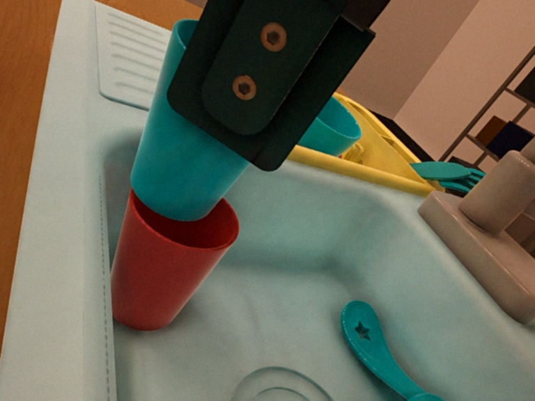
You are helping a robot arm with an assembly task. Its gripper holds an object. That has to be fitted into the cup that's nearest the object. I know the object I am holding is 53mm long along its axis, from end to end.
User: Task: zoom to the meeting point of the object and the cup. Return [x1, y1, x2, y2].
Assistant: [80, 40, 340, 300]
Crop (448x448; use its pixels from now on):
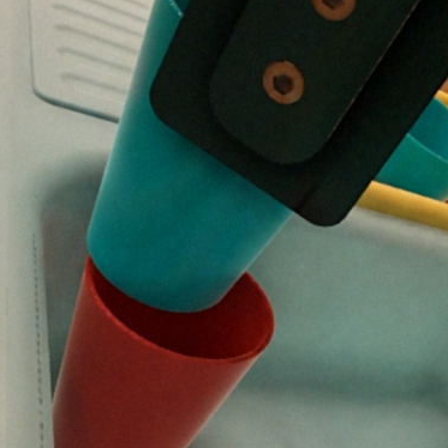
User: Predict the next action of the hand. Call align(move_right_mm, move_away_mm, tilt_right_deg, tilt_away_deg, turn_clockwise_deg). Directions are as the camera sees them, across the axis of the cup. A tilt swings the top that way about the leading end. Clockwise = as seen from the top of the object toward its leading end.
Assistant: align(7.6, -2.4, -3, 4, 0)
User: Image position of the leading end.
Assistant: (160, 257)
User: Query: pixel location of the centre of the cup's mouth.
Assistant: (185, 290)
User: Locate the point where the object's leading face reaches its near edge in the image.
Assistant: (137, 301)
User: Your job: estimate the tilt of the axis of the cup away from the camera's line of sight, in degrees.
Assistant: 55
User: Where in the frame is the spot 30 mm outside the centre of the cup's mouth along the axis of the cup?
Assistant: (242, 174)
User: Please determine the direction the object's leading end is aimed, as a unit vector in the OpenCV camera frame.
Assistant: [-0.50, 0.68, 0.53]
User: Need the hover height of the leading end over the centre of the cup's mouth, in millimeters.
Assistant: 4
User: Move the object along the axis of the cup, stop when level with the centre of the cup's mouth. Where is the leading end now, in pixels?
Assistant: (155, 269)
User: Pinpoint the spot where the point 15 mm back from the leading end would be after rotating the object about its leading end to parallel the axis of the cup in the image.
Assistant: (186, 200)
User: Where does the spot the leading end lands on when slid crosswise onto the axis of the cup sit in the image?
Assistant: (192, 278)
